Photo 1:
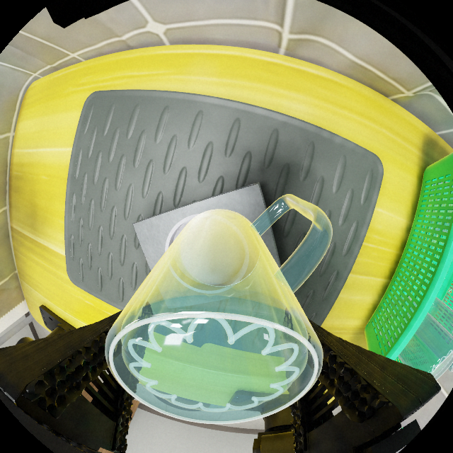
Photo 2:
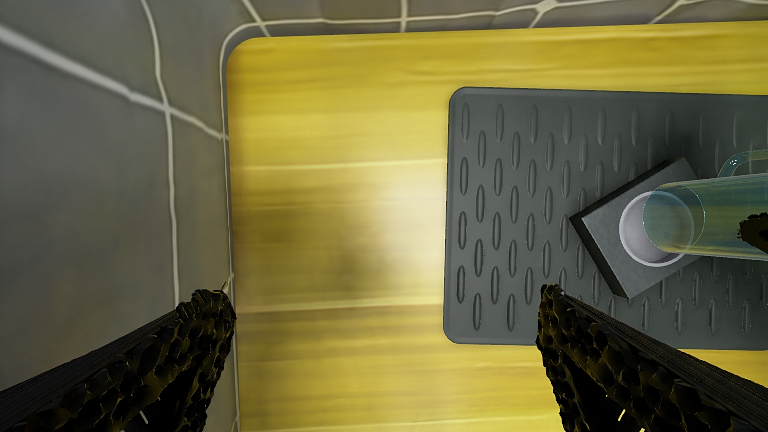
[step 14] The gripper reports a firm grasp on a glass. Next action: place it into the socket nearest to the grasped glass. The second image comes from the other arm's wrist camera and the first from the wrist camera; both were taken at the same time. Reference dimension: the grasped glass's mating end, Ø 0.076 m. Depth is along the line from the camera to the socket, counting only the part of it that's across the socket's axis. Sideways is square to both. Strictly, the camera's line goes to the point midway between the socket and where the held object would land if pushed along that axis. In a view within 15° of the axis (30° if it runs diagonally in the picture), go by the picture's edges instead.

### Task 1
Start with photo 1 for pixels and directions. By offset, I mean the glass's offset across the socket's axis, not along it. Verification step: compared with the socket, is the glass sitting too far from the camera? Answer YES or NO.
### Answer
NO

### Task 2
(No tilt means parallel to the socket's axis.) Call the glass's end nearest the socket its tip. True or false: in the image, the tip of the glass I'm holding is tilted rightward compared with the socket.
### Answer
False

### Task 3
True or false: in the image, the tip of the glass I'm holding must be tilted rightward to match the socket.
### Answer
True

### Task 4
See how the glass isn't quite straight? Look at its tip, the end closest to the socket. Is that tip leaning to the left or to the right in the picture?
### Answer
Left

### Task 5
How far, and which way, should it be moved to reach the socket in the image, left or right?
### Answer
10 mm left

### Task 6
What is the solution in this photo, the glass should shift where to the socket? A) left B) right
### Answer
A

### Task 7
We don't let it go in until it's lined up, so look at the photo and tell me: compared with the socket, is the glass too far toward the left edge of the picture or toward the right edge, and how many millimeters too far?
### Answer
Toward the right edge, 10 mm
